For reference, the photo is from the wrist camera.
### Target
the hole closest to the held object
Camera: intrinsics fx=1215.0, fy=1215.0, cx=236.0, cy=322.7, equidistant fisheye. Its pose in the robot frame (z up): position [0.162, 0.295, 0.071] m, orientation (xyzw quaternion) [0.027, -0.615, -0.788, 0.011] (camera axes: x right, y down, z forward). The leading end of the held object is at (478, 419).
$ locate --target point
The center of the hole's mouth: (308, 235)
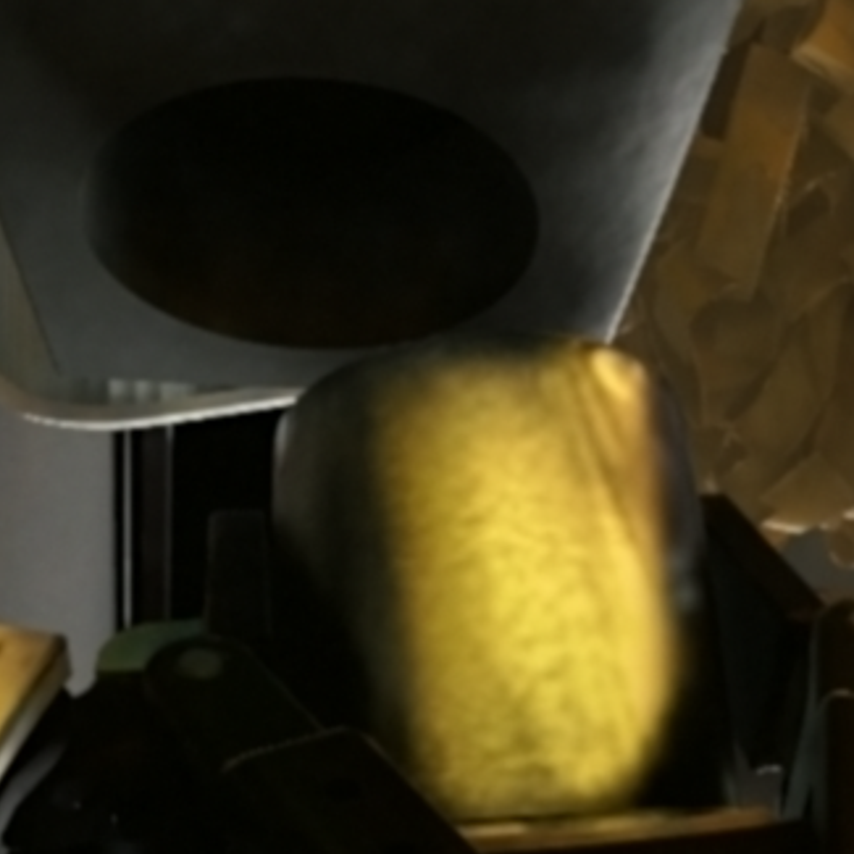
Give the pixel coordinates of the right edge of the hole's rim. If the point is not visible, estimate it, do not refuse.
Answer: (542, 239)
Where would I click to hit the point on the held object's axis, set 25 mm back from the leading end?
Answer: (490, 592)
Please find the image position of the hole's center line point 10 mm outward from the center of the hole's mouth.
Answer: (303, 301)
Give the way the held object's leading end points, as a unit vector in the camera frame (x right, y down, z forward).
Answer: [0.01, -0.88, 0.48]
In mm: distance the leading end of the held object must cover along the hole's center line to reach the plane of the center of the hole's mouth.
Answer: 14 mm
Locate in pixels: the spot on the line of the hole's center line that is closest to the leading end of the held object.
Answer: (301, 328)
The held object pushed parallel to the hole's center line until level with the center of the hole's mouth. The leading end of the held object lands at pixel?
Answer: (477, 333)
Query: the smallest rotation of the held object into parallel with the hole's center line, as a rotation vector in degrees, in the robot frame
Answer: [1, 3, 3]
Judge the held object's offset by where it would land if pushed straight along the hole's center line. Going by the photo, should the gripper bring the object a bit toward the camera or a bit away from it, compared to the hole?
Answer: A bit toward the camera, 24 mm.
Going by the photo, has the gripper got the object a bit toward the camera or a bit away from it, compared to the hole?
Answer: A bit away from the camera, 24 mm.
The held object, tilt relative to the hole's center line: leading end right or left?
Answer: Left
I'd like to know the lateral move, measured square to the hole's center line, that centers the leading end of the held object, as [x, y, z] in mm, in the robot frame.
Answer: [26.9, -12.7, -16.0]
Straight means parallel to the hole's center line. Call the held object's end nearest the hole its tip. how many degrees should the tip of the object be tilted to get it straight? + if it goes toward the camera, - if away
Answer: -2.0°
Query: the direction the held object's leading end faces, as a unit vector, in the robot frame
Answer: [-0.03, 0.68, -0.74]
